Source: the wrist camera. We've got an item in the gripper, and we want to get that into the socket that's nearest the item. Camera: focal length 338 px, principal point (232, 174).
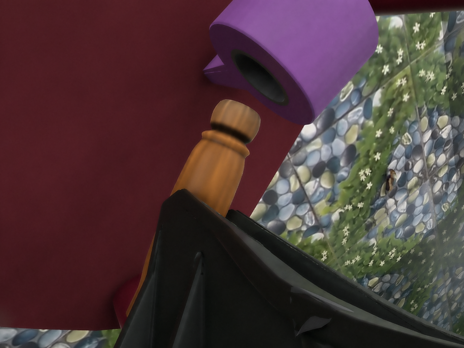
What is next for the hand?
Swing the item's back end 17° to the left and 7° further from the camera, pivoting on its leading end. Move the item 2 mm to the left and 5 mm nearer to the camera. Then slide it straight in.
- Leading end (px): (241, 108)
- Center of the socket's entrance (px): (259, 78)
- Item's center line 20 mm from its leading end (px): (219, 156)
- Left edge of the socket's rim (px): (235, 55)
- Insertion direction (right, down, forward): [0.67, -0.75, 0.04]
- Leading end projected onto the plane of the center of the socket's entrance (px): (261, 86)
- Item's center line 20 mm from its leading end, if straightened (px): (205, 148)
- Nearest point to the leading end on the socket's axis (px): (238, 102)
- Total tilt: 18°
